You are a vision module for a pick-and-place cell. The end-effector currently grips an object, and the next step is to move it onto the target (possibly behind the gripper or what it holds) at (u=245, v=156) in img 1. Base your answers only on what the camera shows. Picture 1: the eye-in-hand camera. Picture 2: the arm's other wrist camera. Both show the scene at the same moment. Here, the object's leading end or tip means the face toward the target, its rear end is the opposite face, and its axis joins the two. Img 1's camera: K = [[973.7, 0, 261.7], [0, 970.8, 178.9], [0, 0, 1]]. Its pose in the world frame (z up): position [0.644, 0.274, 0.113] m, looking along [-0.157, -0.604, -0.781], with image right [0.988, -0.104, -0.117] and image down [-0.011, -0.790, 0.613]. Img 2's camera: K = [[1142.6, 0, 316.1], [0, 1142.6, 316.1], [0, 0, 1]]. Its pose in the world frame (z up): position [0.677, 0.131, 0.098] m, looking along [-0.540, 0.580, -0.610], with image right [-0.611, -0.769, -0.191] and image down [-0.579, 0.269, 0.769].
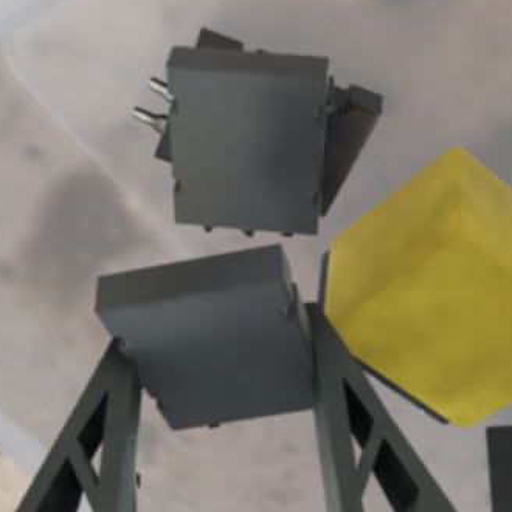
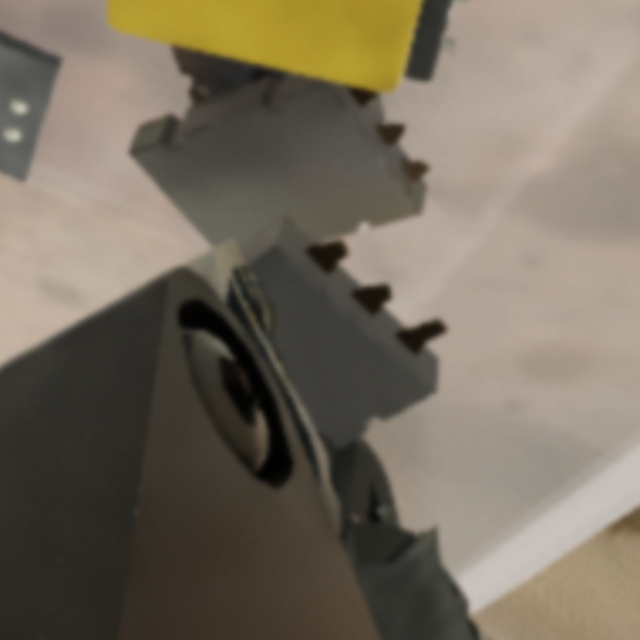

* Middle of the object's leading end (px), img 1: (221, 326)
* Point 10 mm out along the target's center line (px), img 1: (234, 206)
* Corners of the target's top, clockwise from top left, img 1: (164, 64), (328, 76), (317, 238), (173, 225)
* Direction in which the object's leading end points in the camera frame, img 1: [-0.04, -0.73, 0.68]
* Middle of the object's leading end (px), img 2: (261, 355)
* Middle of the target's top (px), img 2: (272, 185)
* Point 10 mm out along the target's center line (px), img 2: (251, 255)
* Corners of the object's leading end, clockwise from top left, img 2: (92, 354), (285, 211), (439, 356), (241, 474)
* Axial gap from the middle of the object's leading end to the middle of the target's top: 0.0245 m
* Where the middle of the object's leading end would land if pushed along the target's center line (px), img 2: (313, 168)
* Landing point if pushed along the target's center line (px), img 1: (249, 190)

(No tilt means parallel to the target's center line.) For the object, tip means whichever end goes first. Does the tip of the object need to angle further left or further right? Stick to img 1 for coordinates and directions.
Further right

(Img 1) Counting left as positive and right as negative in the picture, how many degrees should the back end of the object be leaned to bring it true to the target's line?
10°

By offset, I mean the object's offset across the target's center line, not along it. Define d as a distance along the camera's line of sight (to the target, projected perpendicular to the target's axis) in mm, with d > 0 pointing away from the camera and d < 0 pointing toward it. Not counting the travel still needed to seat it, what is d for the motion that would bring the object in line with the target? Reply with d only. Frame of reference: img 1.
-5.3

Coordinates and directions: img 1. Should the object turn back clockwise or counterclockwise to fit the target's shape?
clockwise

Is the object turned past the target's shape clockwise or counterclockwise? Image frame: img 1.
counterclockwise

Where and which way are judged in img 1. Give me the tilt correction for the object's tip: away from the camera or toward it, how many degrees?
Away from the camera, 8°

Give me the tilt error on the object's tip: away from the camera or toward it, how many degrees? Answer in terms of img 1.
Toward the camera, 8°

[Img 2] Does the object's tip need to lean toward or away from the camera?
It needs to lean toward the camera.

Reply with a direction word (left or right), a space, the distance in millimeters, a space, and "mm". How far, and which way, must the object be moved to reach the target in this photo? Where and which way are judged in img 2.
left 3.6 mm
